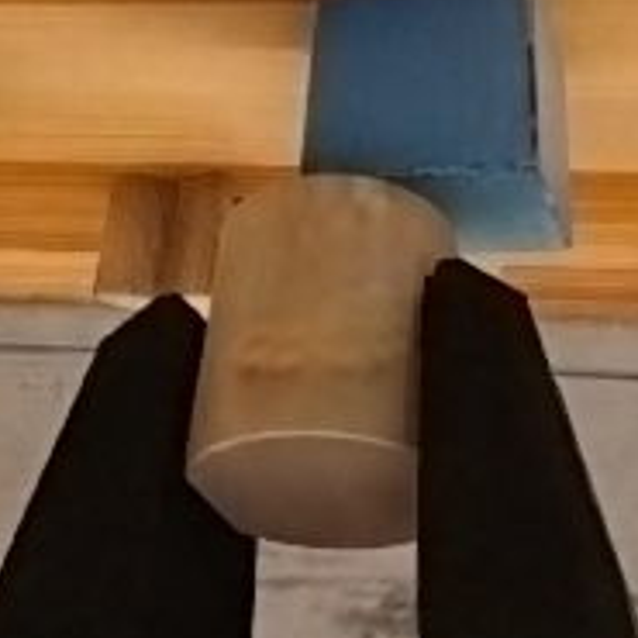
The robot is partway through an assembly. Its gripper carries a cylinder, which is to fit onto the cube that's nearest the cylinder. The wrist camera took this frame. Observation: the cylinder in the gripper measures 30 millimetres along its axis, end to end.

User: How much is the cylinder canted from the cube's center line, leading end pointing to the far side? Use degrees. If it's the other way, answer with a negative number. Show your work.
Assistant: If it were straight, the cylinder would be seen about 72° from end-on
It's seen about 56° from end-on
Its rear end leans 72 - 56 = 16° to the near side, so its leading end points to the far side
Answer: +16

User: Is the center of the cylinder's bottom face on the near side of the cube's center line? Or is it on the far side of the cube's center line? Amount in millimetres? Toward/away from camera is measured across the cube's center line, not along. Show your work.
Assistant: Leading end at (339, 244), cube at (443, 220)
Gap along the axis ≈ 4.9 mm
Pushed straight on, it lands at (341, 206)
Its miss has a component of 8.7 px to the near side
Scale that way ≈ 2.67 px/mm
Offset = 8.7 / 2.67 = 3.3 mm
Answer: 3.3 mm to the near side

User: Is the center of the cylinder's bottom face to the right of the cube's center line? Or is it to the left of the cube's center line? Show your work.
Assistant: Leading end at (339, 244), cube at (443, 220)
Gap along the axis ≈ 4.9 mm
Pushed straight on, it lands at (341, 206)
Its miss has a component of 102.3 px left
Scale that way ≈ 7.9 px/mm
Offset = 102.3 / 7.9 = 12.9 mm
Answer: Left

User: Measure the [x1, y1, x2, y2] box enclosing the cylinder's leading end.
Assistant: [222, 170, 457, 307]

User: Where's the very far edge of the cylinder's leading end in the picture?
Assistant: (342, 307)

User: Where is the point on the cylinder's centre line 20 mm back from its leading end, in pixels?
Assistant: (330, 400)

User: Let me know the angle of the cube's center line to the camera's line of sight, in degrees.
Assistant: 71

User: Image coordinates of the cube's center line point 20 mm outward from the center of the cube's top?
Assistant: (443, 383)

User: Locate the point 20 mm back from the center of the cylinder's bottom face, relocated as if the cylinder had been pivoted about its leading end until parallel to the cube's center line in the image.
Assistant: (329, 416)
